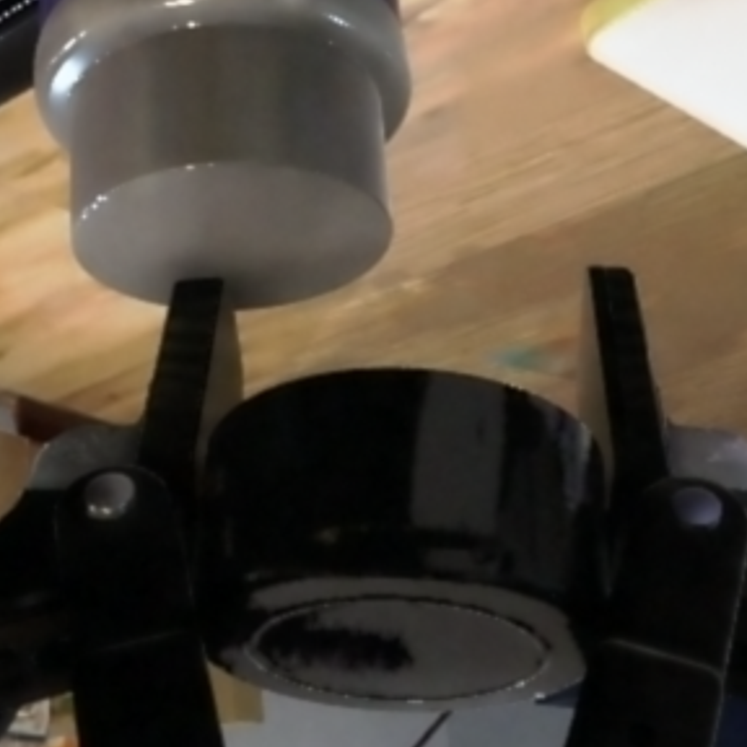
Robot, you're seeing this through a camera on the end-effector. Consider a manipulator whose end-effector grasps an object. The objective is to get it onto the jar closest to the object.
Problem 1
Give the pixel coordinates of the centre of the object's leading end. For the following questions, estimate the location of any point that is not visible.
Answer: (404, 468)
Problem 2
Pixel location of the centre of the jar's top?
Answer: (235, 246)
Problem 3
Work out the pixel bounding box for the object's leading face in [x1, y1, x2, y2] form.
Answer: [208, 365, 602, 548]
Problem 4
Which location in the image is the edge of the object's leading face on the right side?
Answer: (601, 476)
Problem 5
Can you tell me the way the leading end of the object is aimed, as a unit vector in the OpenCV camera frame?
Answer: [0.03, -0.84, 0.54]
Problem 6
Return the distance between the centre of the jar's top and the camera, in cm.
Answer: 16.1 cm
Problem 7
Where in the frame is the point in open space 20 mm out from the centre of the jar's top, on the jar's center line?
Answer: (243, 400)
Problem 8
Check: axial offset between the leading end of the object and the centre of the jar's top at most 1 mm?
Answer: No
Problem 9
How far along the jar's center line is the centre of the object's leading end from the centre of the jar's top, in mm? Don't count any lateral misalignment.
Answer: 30 mm
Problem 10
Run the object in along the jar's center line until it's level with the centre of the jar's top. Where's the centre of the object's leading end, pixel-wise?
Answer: (381, 235)
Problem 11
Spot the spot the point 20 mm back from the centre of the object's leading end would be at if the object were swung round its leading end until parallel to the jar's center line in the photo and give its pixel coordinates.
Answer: (422, 646)
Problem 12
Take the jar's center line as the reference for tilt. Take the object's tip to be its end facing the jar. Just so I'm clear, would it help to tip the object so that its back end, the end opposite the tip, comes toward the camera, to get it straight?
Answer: No
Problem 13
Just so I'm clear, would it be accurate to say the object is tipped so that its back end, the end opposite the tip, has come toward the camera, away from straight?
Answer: Yes
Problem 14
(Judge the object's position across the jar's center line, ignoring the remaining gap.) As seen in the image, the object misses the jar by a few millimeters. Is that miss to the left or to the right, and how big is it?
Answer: To the right, 18 mm
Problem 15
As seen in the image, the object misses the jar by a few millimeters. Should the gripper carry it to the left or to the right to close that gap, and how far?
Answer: To the left, 18 mm
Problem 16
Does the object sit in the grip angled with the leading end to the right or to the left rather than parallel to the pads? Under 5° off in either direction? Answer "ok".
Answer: ok
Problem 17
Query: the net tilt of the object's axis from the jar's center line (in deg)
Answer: 13°
